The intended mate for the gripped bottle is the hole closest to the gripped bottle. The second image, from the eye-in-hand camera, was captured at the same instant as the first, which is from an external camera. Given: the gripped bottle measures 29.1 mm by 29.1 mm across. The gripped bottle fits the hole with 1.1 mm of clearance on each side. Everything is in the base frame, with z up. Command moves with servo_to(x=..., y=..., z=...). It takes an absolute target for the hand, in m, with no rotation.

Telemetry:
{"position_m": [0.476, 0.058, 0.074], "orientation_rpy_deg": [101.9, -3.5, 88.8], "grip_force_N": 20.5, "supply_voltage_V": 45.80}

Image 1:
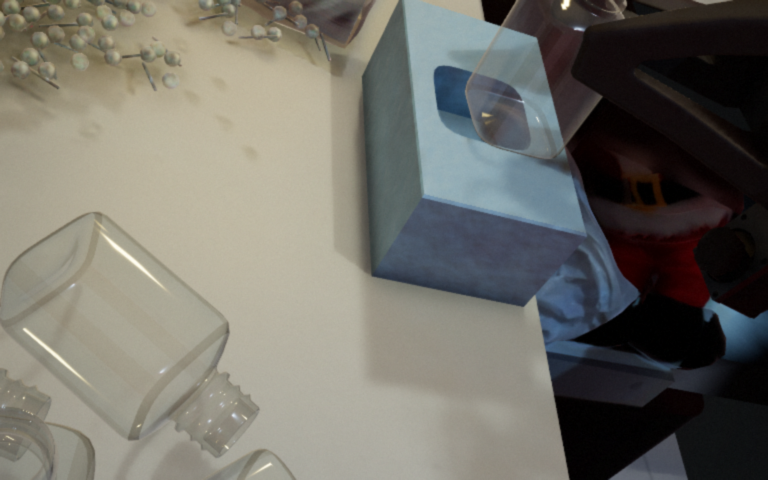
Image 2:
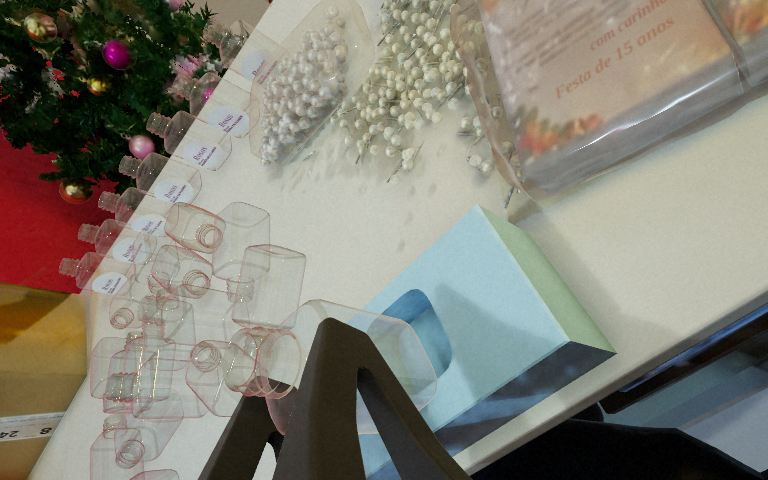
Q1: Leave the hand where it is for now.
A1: servo_to(x=0.476, y=0.058, z=0.074)

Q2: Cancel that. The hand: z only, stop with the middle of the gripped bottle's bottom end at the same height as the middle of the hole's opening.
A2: servo_to(x=0.476, y=0.058, z=0.073)

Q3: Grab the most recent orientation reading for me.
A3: [101.9, -3.5, 88.8]
